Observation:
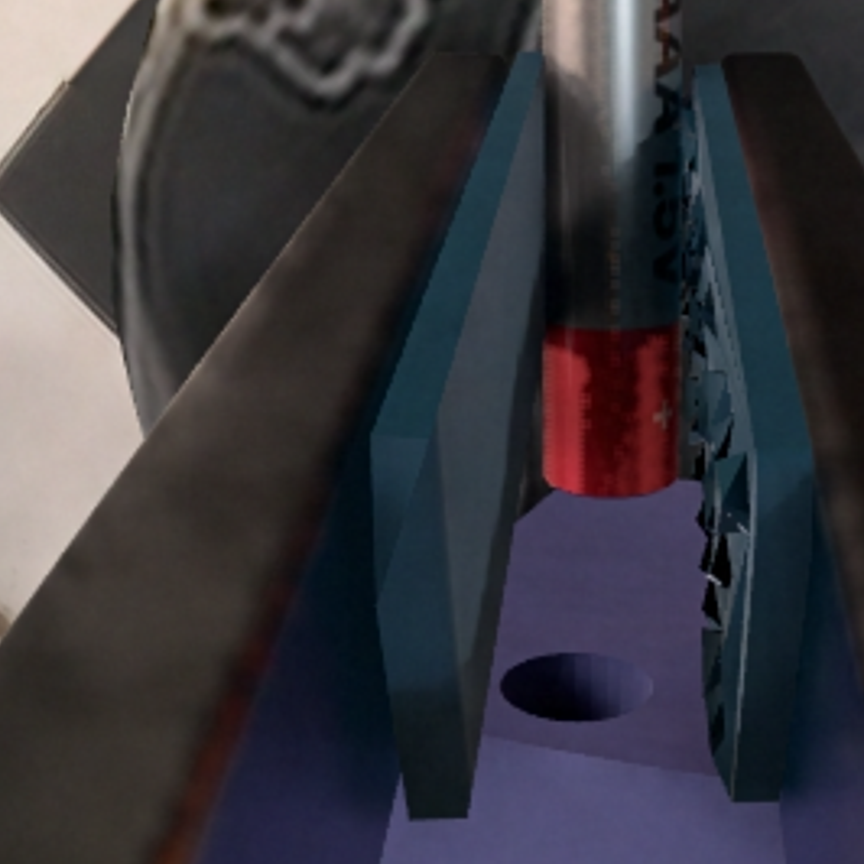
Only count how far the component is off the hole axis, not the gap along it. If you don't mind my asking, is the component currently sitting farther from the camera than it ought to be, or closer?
farther
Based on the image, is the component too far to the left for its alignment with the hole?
No
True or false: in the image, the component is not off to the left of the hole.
True
